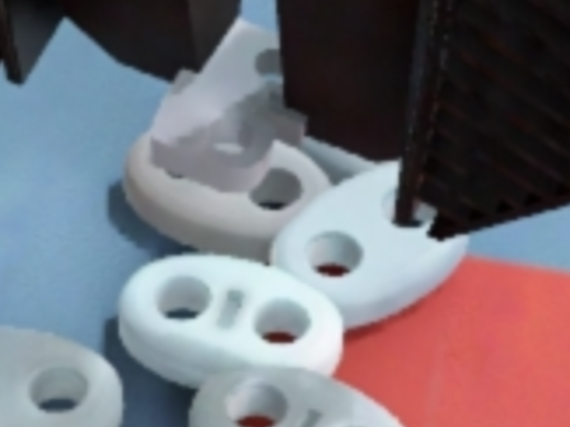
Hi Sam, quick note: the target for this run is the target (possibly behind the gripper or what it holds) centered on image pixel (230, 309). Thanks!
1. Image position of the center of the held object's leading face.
(239, 121)

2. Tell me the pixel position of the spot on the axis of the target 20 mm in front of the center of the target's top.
(233, 165)

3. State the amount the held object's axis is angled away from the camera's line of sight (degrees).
46

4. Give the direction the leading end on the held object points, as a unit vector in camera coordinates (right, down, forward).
[-0.08, 0.60, 0.79]

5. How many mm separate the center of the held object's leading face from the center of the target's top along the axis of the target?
25.6 mm

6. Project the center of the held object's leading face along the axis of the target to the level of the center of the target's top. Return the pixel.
(234, 309)

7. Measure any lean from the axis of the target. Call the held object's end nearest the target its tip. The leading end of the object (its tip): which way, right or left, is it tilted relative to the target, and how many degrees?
Left, 5°
